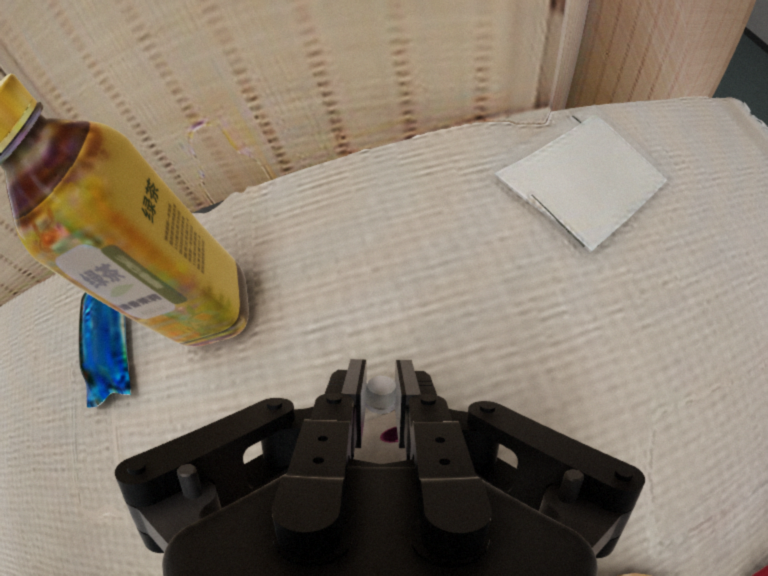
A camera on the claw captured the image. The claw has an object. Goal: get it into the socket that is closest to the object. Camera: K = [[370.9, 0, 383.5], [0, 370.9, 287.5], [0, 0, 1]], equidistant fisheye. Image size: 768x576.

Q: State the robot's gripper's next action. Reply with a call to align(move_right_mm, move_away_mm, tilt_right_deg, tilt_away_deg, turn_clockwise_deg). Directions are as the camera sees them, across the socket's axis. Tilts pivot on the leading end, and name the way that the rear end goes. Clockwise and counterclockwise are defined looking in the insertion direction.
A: align(4.1, 2.0, -11, 27, 0)
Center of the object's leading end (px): (380,402)
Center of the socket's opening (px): (398,433)
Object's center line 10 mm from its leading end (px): (381,385)
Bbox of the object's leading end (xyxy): [364, 391, 397, 414]
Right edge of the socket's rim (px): (414,429)
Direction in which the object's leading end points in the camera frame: [-0.02, 0.88, 0.47]
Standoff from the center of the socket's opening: 17.7 mm
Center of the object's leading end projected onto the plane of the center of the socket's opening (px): (390,437)
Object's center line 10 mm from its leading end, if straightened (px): (375,381)
